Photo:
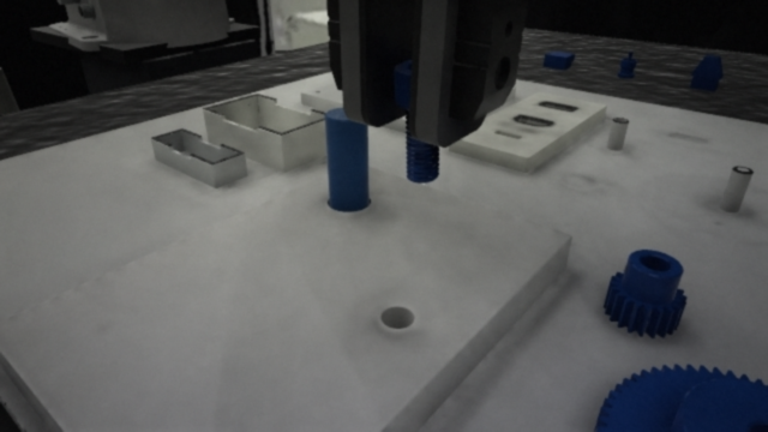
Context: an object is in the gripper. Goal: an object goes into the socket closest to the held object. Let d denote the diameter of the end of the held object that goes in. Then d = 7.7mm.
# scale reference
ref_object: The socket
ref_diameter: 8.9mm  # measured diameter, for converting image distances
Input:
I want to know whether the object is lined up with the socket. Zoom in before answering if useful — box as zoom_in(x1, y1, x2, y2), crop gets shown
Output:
zoom_in(310, 80, 620, 390)
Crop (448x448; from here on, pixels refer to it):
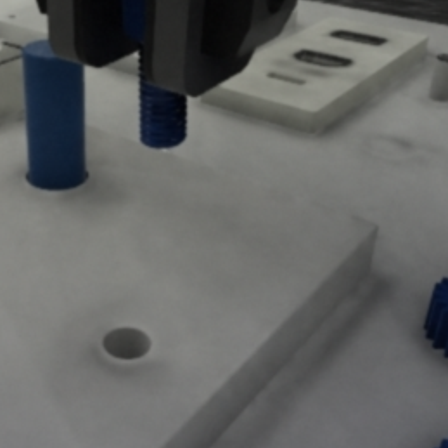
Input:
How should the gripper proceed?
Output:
Tilt the object's upper end 2.1° right and 3.1° away from the camera, pivoting on its bottom. Move the object 5.4 mm left and 1.9 mm toward the camera. Then slide it straight in.
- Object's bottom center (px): x=163, y=138
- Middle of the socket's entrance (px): x=127, y=342
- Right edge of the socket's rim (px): x=150, y=343
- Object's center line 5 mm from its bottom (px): x=163, y=111
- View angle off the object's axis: 62.2°
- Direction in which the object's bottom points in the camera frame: [0.04, 0.85, 0.53]
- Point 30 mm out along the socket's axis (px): x=129, y=206
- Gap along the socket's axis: 42.0 mm
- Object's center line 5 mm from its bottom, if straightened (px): x=164, y=110
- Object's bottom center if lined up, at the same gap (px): x=130, y=142
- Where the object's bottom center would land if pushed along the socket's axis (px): x=155, y=336
